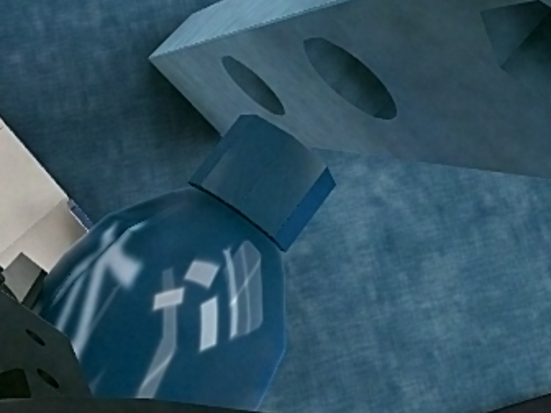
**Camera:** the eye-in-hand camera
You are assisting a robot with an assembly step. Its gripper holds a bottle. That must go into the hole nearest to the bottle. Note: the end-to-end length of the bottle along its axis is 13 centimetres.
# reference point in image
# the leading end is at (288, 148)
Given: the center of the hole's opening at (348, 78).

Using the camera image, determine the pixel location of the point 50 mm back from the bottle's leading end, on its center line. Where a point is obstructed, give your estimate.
(121, 373)

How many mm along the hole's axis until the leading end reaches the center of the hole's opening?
19.0 mm

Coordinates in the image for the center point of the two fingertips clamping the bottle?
(99, 394)

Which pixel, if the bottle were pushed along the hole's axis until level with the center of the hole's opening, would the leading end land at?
(355, 76)

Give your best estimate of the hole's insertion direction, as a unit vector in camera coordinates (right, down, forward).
[0.69, -0.70, 0.16]

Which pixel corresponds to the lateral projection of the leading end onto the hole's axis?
(282, 148)

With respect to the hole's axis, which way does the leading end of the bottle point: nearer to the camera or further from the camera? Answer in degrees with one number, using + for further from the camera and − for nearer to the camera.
0

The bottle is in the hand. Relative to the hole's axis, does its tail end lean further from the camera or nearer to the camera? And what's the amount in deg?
0 degrees

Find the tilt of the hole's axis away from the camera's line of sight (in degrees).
71 degrees

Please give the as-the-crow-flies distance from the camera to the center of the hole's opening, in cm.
15.7 cm

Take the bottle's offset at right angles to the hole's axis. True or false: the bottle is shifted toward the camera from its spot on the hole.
True

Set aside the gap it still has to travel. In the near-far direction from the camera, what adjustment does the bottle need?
Move it farther from the camera.
